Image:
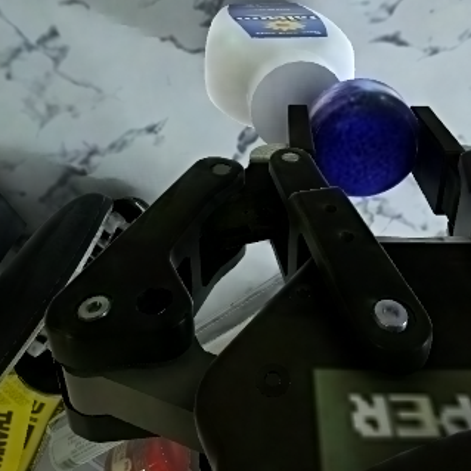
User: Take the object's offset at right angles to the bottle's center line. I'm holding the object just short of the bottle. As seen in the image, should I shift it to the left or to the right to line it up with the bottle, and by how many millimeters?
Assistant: To the left, 20 mm
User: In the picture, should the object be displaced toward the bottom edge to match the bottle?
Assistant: No
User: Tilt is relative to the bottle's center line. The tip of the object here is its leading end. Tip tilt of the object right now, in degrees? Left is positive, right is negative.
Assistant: -7°
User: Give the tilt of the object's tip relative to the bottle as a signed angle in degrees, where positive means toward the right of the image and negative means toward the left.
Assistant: +7°
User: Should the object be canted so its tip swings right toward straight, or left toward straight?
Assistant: Left
